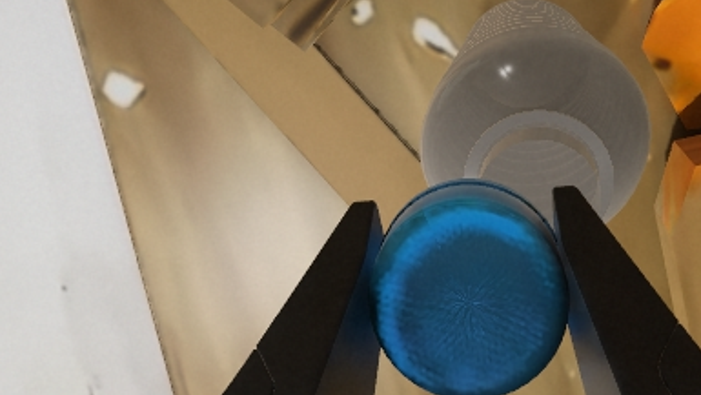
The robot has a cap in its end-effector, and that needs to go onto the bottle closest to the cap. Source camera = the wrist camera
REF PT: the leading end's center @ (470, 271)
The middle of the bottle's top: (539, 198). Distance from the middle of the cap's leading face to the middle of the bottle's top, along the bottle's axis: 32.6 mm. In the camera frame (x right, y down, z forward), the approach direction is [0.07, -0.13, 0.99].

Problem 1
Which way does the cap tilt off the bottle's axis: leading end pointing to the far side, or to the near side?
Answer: far side
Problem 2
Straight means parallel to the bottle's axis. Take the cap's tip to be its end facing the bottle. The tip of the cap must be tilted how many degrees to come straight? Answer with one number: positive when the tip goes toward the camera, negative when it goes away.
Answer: +9°
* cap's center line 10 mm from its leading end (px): (469, 289)
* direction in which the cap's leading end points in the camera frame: [0.07, 0.03, 1.00]
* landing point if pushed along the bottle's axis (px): (472, 202)
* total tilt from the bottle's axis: 9°
